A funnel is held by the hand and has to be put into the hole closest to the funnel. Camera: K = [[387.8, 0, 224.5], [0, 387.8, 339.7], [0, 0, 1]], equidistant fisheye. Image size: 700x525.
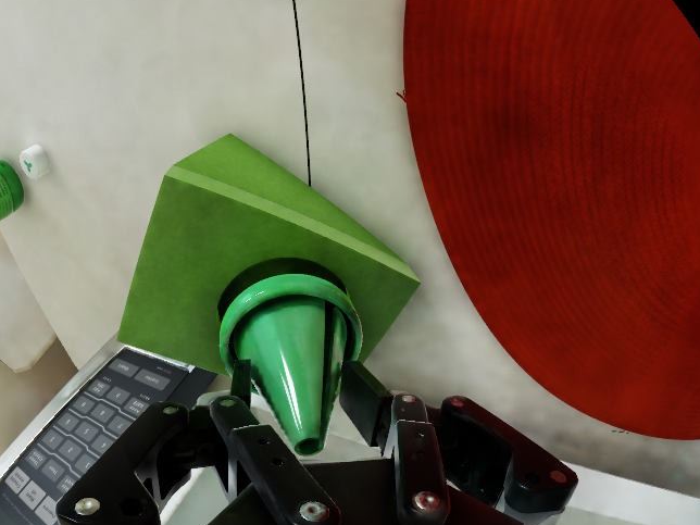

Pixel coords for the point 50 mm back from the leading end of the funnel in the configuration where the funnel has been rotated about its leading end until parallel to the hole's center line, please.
(300, 411)
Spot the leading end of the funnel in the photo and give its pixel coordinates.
(290, 336)
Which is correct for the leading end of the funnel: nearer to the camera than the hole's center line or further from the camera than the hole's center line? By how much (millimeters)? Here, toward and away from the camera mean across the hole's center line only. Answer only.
Further, 3 mm
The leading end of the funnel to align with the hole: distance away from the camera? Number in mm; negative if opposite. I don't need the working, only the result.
-3
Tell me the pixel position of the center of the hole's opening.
(285, 319)
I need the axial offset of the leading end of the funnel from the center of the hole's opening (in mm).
11 mm
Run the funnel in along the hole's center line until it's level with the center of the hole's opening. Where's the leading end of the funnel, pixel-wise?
(288, 324)
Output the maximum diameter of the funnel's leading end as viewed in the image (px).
139 px
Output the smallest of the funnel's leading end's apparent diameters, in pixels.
112 px
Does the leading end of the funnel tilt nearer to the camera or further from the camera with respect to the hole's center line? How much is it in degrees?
Further, 1 degree
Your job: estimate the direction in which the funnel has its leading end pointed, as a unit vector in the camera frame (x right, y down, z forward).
[0.02, -0.59, 0.80]
